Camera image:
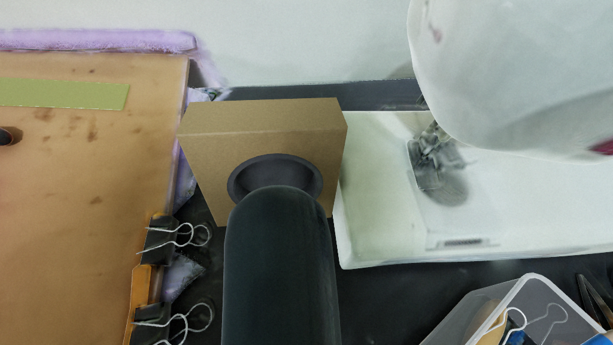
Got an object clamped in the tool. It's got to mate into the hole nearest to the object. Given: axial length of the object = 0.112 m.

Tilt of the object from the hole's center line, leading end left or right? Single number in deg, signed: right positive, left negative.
1
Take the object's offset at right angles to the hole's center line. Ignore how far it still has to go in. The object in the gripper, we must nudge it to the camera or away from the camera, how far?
Away from the camera, 6.3 mm.
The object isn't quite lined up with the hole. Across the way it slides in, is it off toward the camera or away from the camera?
toward
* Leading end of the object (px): [277, 207]
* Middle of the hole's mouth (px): [276, 188]
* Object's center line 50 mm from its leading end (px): [279, 306]
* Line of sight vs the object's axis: 54 deg
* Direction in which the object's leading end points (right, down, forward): [-0.10, -0.72, 0.69]
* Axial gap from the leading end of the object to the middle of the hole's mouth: 19.0 mm
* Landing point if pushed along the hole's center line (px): [276, 182]
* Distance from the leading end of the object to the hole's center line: 6.3 mm
